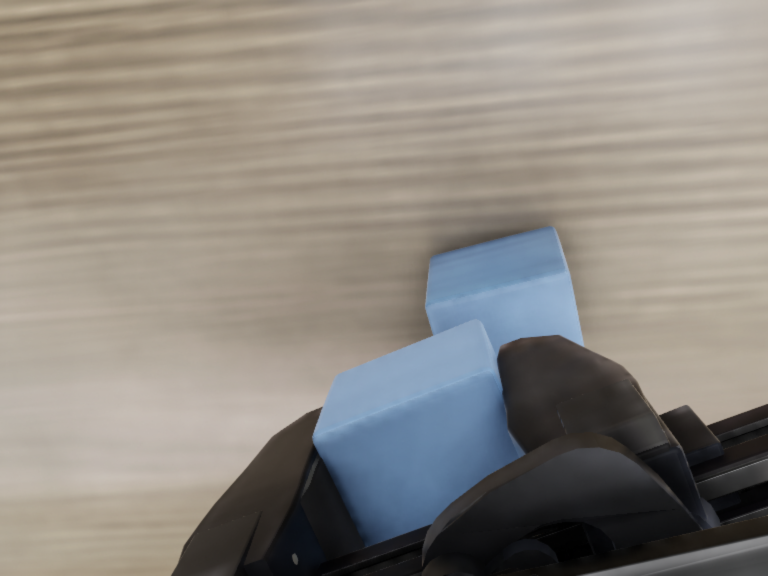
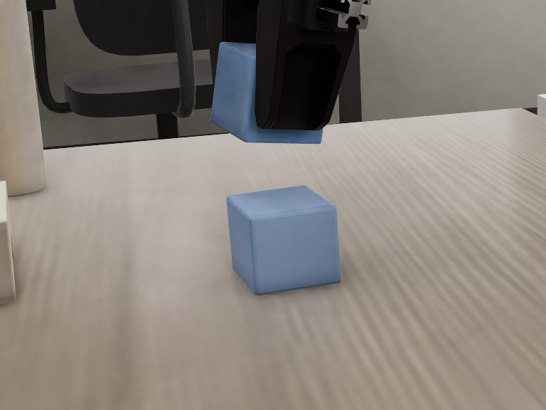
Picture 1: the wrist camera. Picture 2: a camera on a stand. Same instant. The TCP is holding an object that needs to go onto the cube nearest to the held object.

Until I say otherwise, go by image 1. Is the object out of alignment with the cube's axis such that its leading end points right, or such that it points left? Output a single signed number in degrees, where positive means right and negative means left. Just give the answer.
-1.6

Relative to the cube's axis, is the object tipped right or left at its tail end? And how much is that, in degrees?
right, 1.6°

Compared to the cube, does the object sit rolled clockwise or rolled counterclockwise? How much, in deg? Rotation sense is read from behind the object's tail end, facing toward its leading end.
counterclockwise, 9.0°

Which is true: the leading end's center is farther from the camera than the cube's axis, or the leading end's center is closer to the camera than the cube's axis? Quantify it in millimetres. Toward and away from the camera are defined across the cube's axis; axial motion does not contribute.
farther, 2.0 mm

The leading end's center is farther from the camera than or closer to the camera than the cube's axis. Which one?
farther

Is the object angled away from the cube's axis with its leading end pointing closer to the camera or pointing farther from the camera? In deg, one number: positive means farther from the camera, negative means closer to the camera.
10.6

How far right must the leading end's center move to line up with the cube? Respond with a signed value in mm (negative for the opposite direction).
15.3
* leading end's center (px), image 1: [435, 413]
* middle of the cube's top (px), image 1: [510, 350]
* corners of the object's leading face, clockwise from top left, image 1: [331, 375], [479, 315], [538, 451], [394, 505]
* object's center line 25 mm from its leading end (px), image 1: [434, 477]
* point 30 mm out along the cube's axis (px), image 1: [523, 435]
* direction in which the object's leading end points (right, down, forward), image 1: [0.07, -0.23, 0.97]
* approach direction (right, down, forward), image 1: [0.08, -0.40, 0.91]
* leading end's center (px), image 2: [264, 132]
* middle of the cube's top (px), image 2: [279, 199]
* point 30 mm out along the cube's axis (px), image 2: [274, 108]
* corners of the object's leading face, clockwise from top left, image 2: [209, 121], [283, 123], [322, 144], [244, 142]
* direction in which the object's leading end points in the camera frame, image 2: [-0.13, 0.95, 0.27]
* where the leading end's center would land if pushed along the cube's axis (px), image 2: [268, 188]
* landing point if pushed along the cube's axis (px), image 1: [436, 362]
